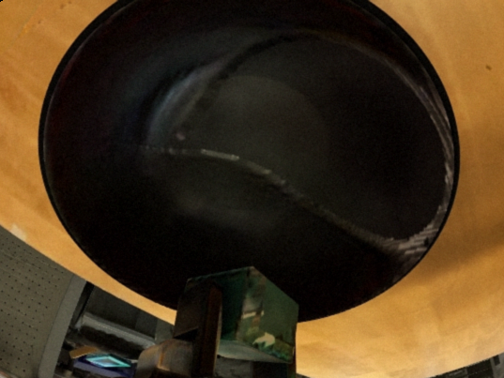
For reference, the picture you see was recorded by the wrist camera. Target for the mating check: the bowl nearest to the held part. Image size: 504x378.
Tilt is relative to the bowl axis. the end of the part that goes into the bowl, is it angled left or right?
right
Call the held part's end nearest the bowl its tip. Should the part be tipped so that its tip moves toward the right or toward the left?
Its tip should move toward the left.
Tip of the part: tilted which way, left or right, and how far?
6° to the right
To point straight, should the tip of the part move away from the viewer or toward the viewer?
away
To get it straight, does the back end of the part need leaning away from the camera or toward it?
Toward the camera
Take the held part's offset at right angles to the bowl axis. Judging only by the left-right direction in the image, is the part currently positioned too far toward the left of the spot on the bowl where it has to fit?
No
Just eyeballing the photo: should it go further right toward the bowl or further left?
It should go further left.
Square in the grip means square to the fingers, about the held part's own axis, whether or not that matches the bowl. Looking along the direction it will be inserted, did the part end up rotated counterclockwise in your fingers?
No
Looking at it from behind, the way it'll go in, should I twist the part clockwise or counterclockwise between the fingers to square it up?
counterclockwise
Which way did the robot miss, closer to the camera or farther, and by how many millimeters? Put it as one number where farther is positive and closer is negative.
+33.4 mm
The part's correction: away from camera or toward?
Toward the camera.
